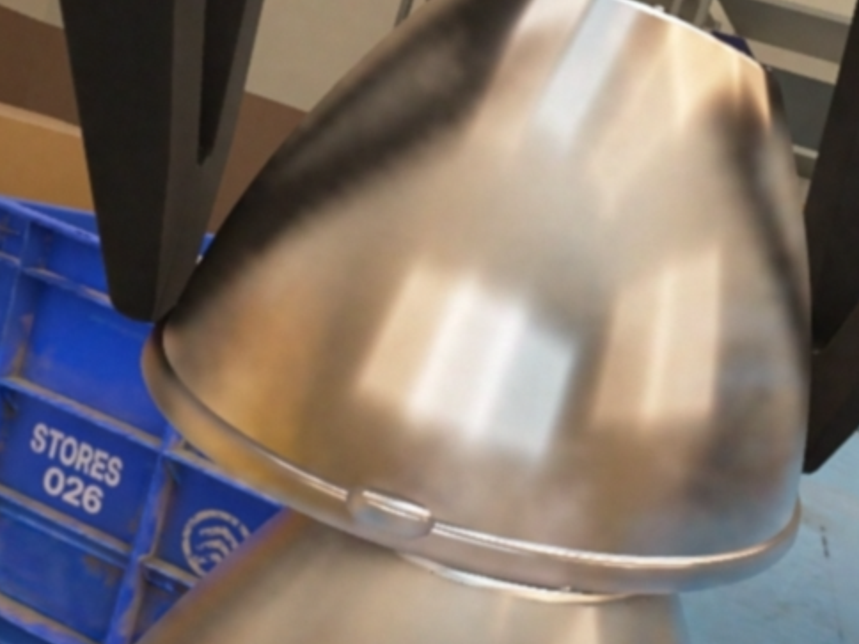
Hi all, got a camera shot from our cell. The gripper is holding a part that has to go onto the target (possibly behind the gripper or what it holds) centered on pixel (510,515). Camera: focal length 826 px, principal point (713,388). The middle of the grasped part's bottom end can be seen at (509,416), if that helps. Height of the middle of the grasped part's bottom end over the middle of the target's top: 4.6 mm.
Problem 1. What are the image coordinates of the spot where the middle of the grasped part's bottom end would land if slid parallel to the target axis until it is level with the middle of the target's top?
(497,453)
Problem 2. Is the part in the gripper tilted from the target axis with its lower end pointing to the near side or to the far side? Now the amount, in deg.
Far side, 7°
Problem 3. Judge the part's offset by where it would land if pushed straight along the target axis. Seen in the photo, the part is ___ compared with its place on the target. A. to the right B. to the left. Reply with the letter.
B
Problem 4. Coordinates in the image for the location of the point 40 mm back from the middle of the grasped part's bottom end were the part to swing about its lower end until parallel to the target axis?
(619,80)
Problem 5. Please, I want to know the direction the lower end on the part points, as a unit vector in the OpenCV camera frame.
[-0.35, 0.91, 0.23]
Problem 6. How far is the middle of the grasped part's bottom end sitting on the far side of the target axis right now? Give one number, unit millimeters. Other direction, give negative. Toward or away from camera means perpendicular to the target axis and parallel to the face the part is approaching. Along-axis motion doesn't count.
19.9
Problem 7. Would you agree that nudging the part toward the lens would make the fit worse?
No
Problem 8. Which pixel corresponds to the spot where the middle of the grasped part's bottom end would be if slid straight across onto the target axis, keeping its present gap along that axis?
(525,469)
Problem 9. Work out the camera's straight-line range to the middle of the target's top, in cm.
8.1 cm
